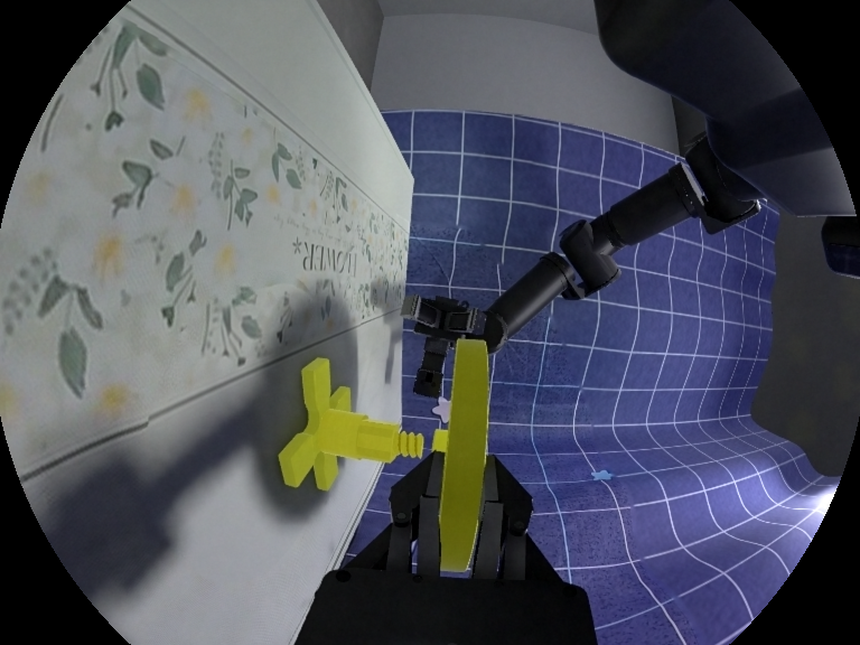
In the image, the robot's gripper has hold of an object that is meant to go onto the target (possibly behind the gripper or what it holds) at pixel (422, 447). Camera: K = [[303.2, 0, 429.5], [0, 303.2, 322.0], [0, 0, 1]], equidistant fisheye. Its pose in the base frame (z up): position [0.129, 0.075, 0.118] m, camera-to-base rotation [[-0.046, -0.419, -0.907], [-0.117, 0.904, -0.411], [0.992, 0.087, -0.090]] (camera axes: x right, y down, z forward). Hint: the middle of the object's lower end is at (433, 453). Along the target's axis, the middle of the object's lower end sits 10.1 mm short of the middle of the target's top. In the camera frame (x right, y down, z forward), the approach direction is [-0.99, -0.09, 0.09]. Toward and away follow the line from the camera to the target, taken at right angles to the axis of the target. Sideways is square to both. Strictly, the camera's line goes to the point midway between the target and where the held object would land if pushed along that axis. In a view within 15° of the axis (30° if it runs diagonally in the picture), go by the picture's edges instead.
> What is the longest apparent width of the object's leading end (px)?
48
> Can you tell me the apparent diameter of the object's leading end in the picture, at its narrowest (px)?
3
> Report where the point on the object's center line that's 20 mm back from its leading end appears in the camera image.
(457, 455)
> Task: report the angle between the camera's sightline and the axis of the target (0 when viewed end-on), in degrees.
86
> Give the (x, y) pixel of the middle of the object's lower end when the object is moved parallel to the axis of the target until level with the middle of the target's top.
(421, 451)
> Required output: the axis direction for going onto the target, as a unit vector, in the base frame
[0.00, 0.00, -1.00]
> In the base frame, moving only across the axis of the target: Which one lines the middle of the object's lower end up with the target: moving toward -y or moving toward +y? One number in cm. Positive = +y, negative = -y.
-0.35
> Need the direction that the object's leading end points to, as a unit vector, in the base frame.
[-0.03, 0.01, -1.00]
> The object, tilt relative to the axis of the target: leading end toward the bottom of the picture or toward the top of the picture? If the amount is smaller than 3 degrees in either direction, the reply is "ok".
ok
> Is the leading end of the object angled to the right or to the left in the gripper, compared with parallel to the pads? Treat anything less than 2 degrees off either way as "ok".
left
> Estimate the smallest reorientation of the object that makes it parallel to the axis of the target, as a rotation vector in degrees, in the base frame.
[-1, -2, 0]
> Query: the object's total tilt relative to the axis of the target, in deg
2
